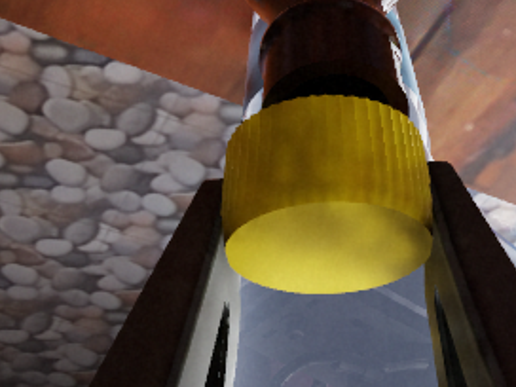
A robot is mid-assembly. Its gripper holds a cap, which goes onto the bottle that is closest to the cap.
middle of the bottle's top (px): (335, 117)
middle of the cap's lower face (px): (324, 152)
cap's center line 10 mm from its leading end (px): (328, 221)
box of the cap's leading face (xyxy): [226, 94, 422, 200]
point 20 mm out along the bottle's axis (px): (344, 237)
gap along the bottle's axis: 0.0062 m
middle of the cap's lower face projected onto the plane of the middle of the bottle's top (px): (323, 120)
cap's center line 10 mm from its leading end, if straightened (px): (328, 213)
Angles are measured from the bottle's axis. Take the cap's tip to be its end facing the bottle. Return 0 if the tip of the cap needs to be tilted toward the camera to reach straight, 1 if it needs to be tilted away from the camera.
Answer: 1
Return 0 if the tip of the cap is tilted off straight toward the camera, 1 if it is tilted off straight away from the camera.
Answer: 0
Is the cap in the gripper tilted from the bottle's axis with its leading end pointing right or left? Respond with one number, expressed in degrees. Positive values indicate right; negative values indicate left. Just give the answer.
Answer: +1
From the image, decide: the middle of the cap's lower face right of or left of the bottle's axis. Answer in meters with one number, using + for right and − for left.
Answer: -0.0021
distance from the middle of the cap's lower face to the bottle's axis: 0.0021 m
